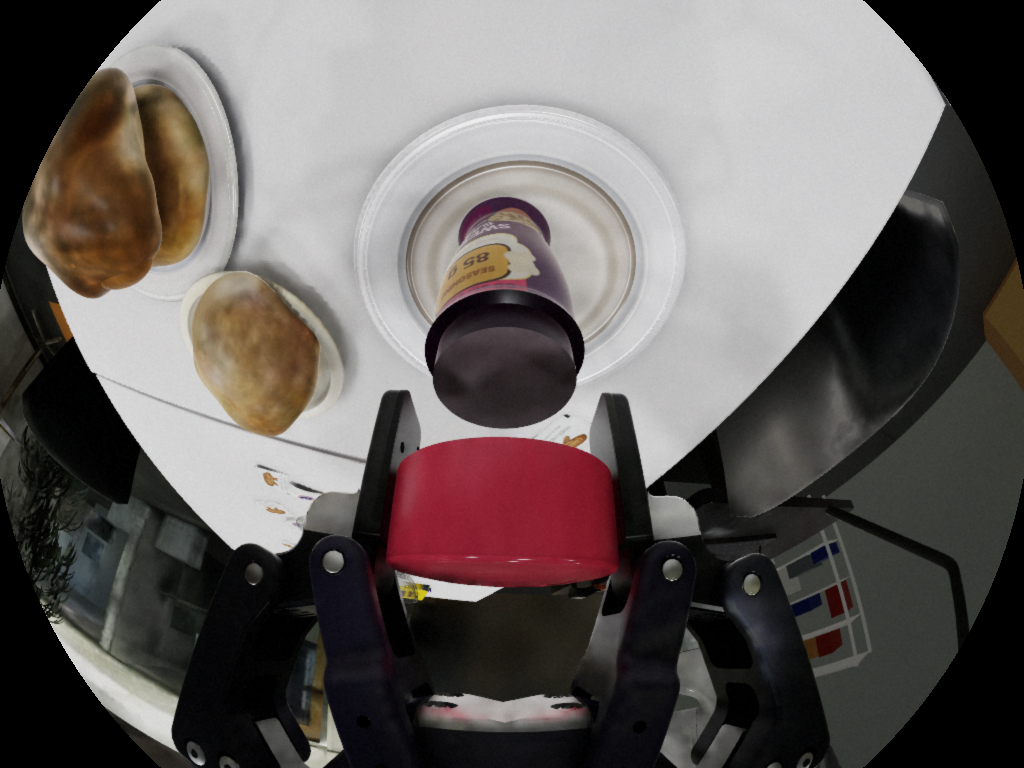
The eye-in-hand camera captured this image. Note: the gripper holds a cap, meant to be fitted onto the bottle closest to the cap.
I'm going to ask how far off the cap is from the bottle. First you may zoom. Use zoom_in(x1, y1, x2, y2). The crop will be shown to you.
zoom_in(300, 318, 750, 768)
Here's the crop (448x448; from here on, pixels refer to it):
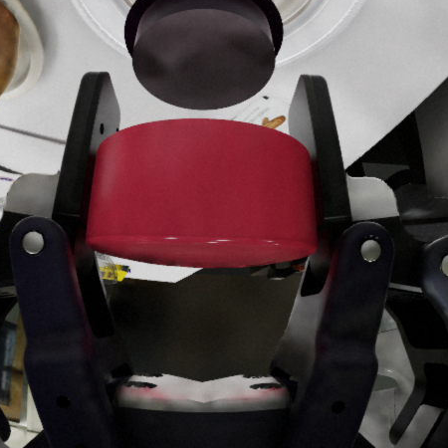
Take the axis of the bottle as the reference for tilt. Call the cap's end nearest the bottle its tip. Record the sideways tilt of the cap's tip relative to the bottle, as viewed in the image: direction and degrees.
Right, 2°
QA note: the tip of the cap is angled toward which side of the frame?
Right
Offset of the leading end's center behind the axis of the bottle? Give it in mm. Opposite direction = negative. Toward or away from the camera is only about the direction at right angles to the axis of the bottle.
0.0
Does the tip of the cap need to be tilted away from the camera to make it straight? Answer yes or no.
yes
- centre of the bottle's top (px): (203, 66)
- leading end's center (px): (203, 167)
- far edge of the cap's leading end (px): (204, 196)
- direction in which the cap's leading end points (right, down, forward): [0.01, -0.80, 0.60]
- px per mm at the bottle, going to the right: 3.4
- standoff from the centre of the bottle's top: 32.7 mm
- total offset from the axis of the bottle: 0.3 mm
